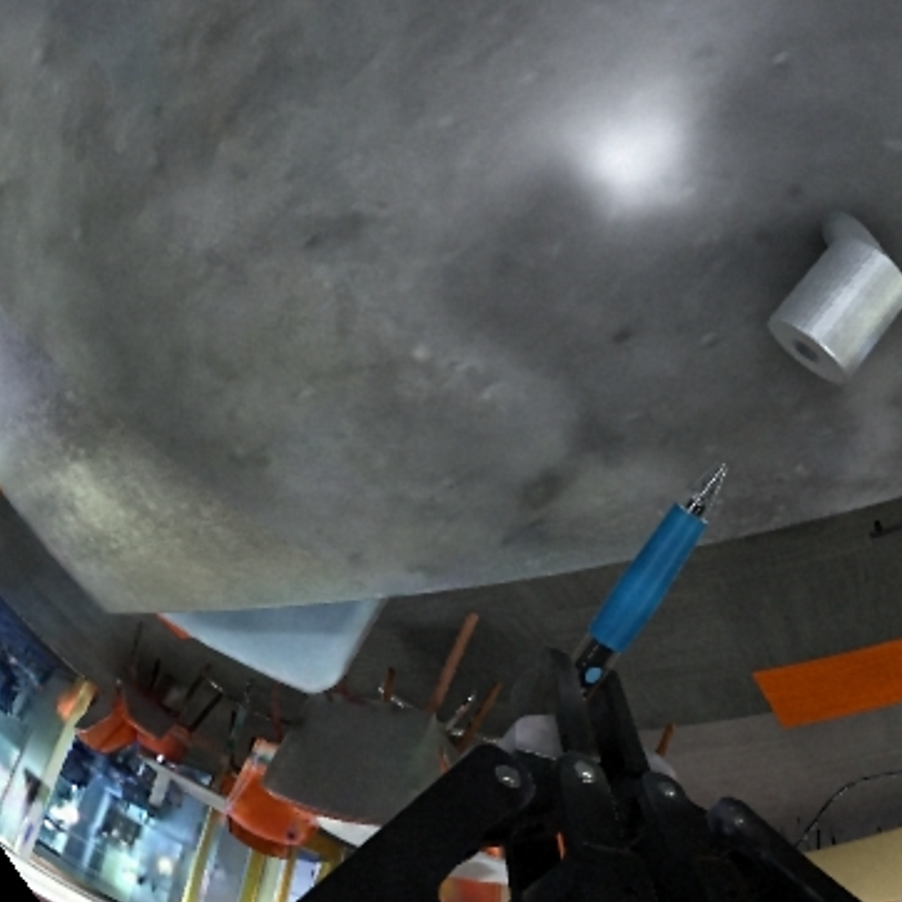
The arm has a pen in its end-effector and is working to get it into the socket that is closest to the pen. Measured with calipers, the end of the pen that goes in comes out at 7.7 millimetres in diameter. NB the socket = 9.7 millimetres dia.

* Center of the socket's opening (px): (806, 351)
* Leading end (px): (723, 464)
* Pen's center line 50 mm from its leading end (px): (615, 626)
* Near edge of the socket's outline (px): (809, 347)
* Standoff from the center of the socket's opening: 35.1 mm
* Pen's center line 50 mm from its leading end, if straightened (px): (598, 614)
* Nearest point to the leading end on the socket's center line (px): (719, 459)
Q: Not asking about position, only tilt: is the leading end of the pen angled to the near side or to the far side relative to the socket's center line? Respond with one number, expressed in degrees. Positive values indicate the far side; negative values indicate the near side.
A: -1
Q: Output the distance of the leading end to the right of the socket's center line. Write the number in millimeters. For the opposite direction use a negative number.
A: 1.6
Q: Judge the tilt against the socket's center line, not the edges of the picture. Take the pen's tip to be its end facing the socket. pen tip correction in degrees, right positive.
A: 6
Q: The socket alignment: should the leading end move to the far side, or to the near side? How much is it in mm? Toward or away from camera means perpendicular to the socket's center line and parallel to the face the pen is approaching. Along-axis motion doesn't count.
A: Unclear from this view: probably between 5.0 mm to the near side and 5.0 mm to the far side. A closer look or another angle would help.
